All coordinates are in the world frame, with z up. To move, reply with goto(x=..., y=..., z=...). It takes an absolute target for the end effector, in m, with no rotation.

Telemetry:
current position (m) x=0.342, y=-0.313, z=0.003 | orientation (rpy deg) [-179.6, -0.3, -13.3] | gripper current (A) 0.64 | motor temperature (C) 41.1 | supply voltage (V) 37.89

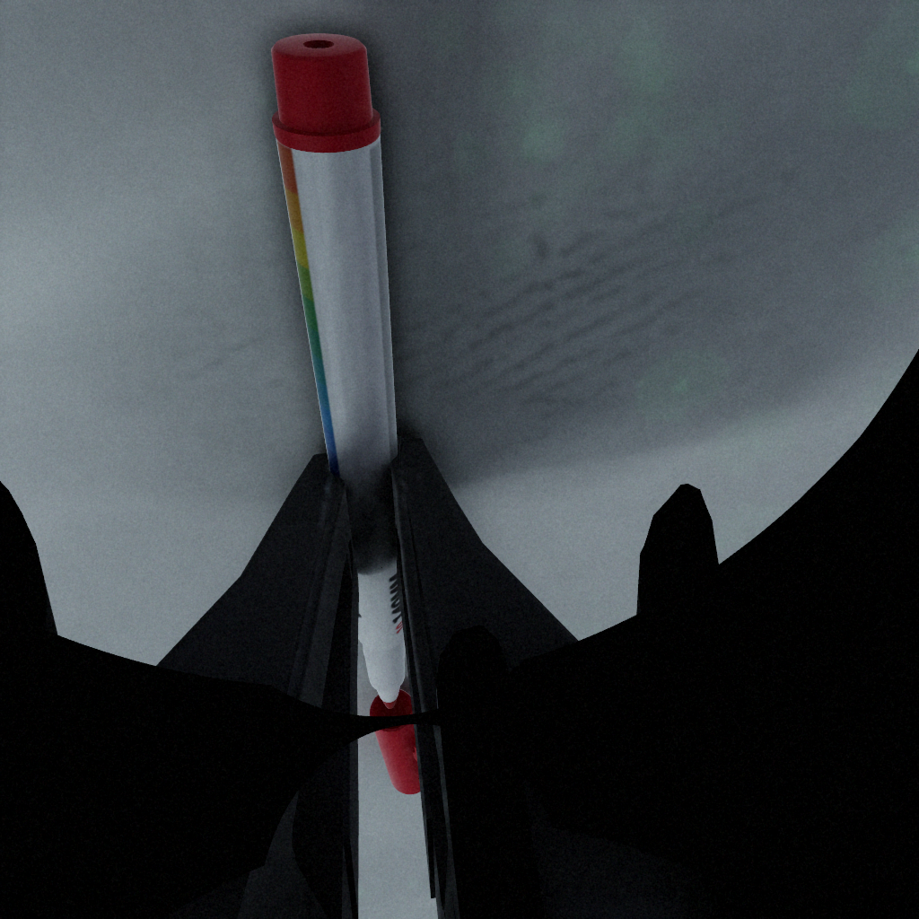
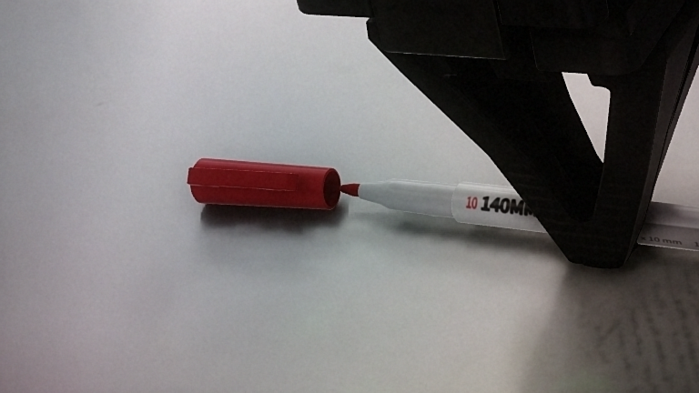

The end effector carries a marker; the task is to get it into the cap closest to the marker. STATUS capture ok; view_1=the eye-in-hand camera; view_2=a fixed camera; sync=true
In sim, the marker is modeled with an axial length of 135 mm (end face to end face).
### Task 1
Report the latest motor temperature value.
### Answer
41.1 C

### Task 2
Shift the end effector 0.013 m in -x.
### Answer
goto(x=0.329, y=-0.313, z=0.003)
